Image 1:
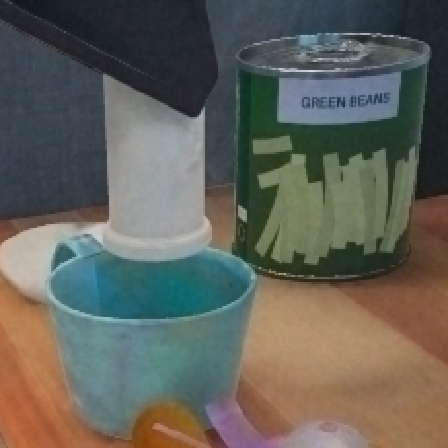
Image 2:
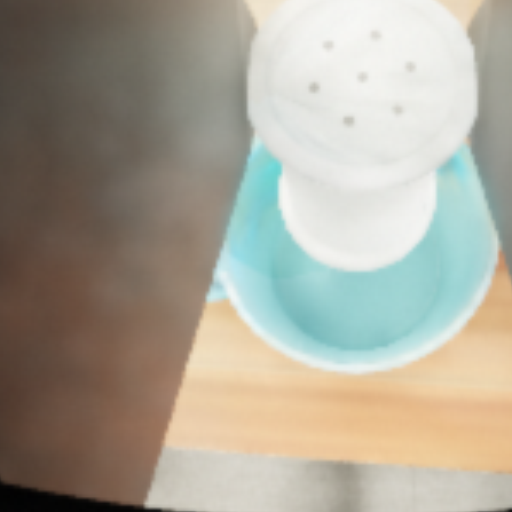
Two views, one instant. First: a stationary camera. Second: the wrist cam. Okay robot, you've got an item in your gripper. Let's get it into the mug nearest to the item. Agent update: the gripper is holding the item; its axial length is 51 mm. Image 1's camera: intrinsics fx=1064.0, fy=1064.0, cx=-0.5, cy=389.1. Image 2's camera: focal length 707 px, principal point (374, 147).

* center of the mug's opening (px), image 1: (149, 278)
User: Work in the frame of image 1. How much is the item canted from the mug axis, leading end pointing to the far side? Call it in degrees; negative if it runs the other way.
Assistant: +1.4
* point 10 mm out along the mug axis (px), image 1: (148, 244)
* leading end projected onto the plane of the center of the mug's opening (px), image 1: (157, 277)
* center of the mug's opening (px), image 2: (357, 222)
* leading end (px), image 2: (357, 195)
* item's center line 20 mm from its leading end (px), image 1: (155, 171)
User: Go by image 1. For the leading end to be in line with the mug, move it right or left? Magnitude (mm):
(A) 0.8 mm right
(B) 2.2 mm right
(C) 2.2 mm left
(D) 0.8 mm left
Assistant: C
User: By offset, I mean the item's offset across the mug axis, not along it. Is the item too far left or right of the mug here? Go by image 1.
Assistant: right
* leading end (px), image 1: (156, 242)
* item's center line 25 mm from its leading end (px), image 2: (359, 149)
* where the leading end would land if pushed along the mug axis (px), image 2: (358, 211)
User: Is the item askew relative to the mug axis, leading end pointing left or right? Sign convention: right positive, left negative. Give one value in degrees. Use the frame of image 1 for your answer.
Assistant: +0.3
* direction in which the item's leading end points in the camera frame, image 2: [-0.03, 0.36, 0.93]
